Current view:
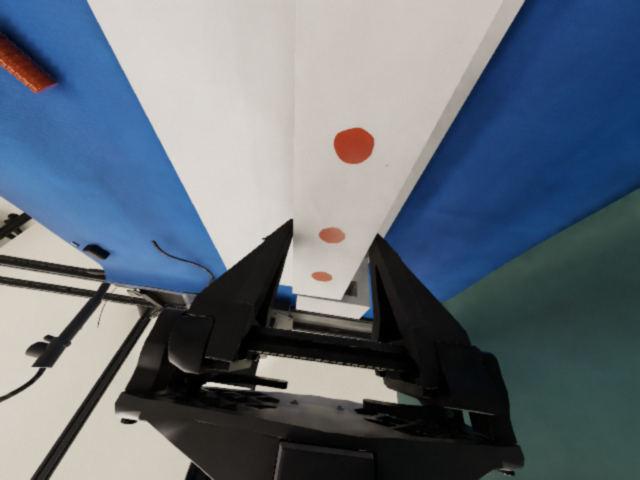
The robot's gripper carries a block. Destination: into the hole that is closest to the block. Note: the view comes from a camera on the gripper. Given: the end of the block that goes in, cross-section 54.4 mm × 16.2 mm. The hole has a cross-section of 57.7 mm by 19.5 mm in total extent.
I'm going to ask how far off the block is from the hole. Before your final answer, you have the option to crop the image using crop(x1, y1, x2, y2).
crop(150, 100, 390, 340)
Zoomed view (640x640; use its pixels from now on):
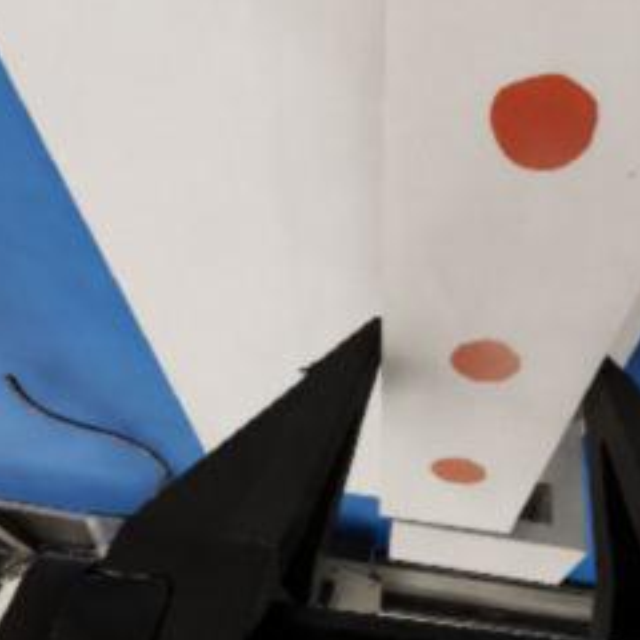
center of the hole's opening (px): (489, 493)
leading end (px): (446, 506)
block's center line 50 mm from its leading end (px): (461, 449)
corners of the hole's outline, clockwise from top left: (428, 464), (552, 484), (552, 525), (421, 504)
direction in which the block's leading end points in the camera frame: [-0.12, 0.61, 0.79]
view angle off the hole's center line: 27°
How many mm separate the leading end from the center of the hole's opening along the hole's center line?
Unclear at this size: probably 0 to 23 mm. A closer look would help.
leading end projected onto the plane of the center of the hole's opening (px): (445, 509)
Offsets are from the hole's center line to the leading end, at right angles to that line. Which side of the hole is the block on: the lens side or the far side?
the lens side
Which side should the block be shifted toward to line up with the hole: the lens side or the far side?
the far side
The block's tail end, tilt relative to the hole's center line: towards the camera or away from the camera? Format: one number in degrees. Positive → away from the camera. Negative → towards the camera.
-1
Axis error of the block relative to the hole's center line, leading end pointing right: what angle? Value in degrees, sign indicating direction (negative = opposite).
1
